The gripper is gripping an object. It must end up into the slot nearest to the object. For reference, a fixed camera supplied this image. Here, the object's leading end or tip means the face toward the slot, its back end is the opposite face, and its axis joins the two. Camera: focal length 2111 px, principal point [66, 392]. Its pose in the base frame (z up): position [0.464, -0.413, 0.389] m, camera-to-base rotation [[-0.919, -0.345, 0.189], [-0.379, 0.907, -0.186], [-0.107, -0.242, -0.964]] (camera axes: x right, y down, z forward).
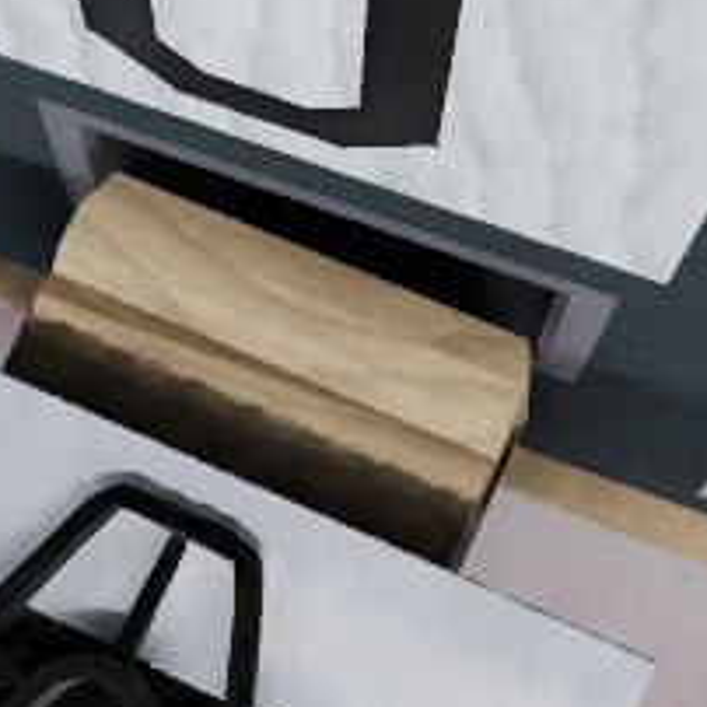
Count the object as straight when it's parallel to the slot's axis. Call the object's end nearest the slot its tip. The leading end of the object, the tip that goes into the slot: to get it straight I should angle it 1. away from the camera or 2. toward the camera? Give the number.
1
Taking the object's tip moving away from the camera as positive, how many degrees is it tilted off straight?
-7°
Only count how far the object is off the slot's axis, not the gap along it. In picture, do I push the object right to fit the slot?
No
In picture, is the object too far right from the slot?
Yes
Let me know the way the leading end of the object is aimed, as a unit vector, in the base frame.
[-0.06, -0.99, 0.12]
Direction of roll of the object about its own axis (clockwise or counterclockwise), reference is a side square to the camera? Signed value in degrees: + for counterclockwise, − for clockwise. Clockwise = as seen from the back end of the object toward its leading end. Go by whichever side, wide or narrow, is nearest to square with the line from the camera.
10
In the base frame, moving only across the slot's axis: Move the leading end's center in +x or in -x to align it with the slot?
+x
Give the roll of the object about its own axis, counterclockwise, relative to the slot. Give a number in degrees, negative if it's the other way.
3
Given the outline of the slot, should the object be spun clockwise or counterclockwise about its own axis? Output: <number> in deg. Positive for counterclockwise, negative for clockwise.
-3
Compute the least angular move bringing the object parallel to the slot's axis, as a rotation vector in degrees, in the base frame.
[6, 0, 3]
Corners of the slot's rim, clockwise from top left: [83, 127], [564, 295], [537, 357], [106, 203]
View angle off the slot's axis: 74 deg
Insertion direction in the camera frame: [0.38, -0.91, 0.17]
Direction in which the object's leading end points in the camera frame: [0.42, -0.91, 0.05]
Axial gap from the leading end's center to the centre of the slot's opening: 0.003 m
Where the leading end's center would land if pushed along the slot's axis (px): [337, 242]
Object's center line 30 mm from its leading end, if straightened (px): [197, 596]
